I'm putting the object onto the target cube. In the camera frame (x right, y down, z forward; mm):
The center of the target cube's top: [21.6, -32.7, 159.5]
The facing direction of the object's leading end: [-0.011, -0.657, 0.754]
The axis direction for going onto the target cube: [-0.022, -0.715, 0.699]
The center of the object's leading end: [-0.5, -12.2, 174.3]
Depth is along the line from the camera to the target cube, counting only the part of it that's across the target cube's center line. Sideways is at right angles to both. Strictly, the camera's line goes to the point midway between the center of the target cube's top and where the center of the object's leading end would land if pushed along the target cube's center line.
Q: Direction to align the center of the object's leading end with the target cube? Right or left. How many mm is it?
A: Right, 25.2 mm
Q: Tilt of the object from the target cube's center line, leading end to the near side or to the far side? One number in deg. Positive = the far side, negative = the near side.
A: +5
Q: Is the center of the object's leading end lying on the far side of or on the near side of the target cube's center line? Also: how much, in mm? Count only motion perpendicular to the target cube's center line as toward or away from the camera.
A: Far side, 21.8 mm
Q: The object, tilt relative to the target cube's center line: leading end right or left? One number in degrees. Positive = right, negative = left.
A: 0
